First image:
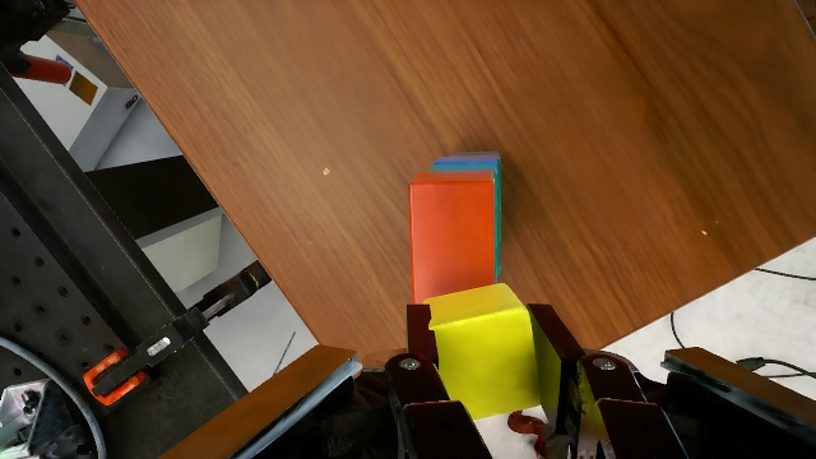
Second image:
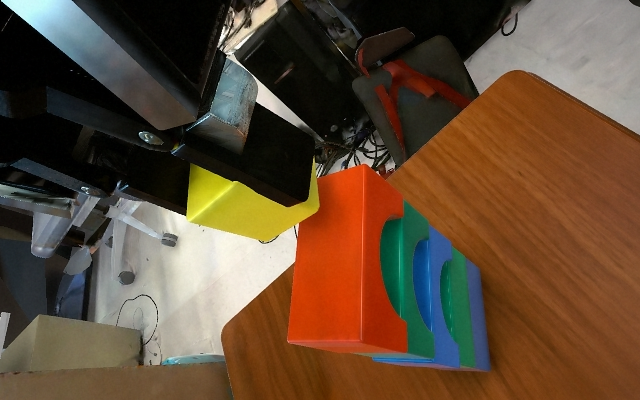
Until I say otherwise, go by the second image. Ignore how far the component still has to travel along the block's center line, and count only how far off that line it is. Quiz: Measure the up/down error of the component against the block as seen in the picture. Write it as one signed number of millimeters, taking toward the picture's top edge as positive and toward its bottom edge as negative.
+11.3 mm
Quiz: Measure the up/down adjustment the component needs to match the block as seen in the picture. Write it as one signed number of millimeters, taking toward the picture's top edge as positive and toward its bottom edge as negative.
-11.3 mm
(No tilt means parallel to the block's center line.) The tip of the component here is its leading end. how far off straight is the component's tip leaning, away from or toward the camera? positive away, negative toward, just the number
-5°
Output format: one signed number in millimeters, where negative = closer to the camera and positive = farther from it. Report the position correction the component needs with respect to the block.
-15.2
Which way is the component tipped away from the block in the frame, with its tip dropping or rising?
rising
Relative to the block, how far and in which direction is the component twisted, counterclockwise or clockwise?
It's twisted 9° counterclockwise.
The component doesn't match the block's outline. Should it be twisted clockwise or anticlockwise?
clockwise
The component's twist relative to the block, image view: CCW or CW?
CCW
